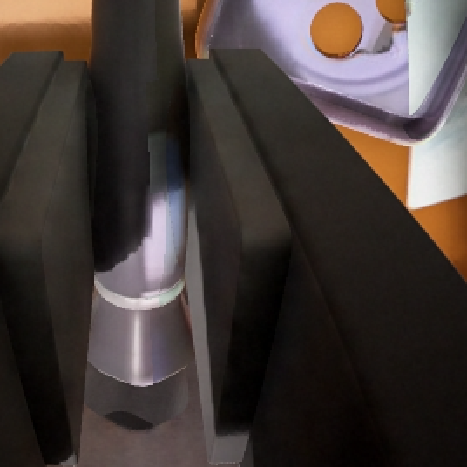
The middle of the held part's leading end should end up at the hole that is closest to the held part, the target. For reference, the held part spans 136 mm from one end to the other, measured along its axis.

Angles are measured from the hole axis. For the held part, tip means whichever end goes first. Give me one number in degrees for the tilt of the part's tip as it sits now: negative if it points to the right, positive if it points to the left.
-8°
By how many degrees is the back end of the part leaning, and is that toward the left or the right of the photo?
8°, toward the left.
